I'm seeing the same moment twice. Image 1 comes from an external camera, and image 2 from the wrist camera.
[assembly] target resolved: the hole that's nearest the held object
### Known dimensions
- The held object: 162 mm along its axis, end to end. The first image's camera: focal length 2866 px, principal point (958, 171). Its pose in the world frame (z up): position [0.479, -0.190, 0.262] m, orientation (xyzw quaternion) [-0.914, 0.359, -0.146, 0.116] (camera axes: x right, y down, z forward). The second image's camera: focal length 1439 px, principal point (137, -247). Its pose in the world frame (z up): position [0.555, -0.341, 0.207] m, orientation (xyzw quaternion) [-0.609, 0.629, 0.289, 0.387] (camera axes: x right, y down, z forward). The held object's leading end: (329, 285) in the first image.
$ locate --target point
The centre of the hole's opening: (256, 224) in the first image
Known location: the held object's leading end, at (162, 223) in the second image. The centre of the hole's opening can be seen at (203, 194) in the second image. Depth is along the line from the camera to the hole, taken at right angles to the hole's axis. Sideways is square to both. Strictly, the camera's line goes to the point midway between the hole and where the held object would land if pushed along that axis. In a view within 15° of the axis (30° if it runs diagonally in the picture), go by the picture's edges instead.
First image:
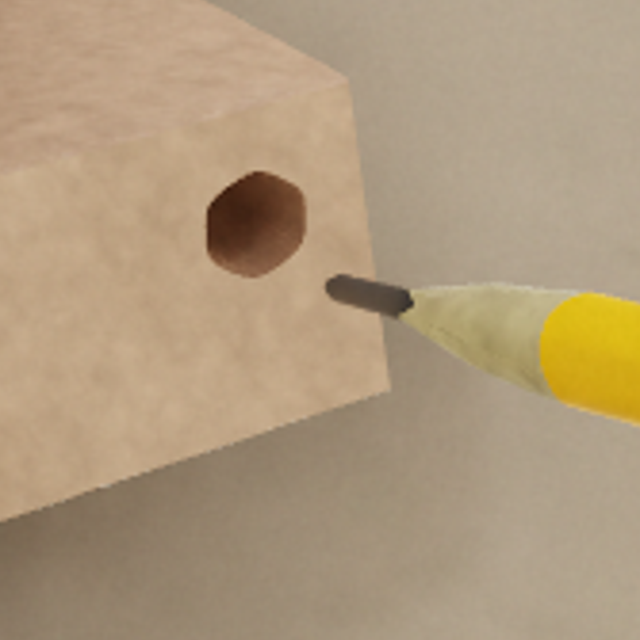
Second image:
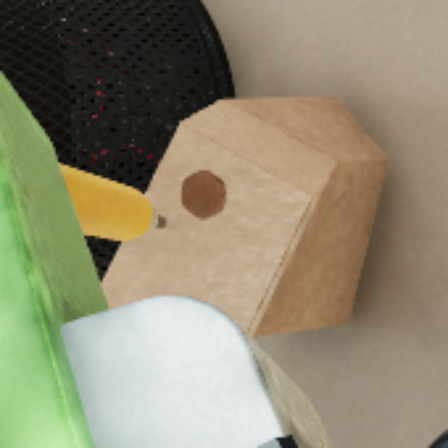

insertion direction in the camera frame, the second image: [0.22, 0.14, 0.96]
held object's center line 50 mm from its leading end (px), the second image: (85, 203)
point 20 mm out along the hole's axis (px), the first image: (384, 309)
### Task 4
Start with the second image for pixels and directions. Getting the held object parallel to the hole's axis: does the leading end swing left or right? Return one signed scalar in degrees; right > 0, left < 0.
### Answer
0
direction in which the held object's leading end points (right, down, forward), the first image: [-0.75, -0.13, 0.65]
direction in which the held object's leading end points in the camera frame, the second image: [0.21, 0.35, 0.91]
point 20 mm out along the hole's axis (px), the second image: (180, 214)
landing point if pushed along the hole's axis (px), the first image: (213, 208)
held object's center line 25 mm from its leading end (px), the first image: (575, 348)
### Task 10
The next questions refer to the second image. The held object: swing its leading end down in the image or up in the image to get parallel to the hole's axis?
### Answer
up
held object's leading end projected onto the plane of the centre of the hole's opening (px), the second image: (184, 204)
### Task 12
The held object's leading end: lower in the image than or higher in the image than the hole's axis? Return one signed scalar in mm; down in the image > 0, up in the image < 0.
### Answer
2
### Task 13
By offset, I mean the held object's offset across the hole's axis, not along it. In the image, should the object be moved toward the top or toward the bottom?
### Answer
Top
